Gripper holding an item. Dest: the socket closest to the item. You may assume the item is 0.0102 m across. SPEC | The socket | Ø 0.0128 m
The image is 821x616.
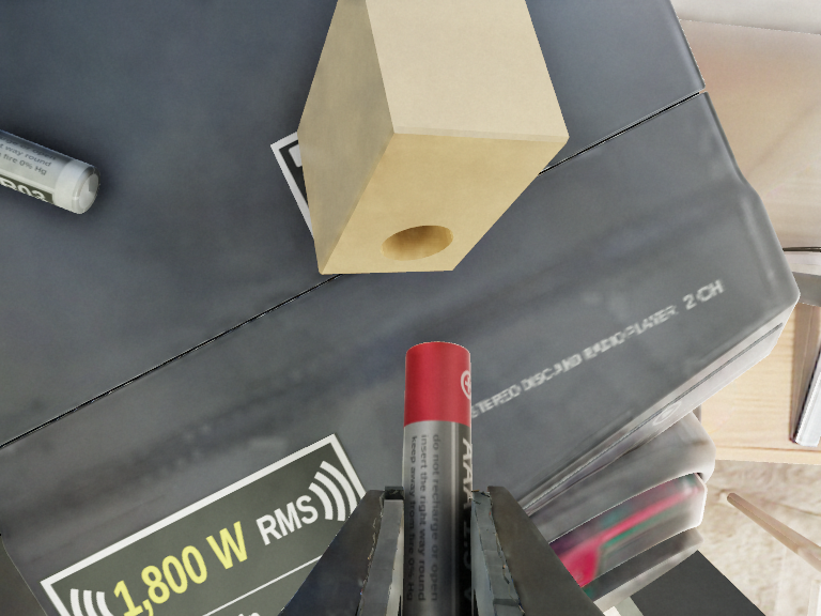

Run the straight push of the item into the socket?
Not yet. Swing the item's tail end 11.8 degrees to the right and 6.2 degrees further from the camera, pivoting on its leading end. Then guide it straight in.
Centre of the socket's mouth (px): [417, 243]
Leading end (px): [438, 345]
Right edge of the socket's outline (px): [453, 235]
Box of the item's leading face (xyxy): [407, 333, 469, 356]
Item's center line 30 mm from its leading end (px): [436, 542]
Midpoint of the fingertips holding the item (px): [437, 523]
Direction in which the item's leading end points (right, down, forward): [0.03, -0.90, 0.43]
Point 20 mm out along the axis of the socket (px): [441, 354]
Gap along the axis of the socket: 18.6 mm
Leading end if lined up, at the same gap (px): [439, 346]
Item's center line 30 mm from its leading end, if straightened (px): [480, 539]
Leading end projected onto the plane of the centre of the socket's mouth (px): [415, 242]
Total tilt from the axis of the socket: 13.3 degrees
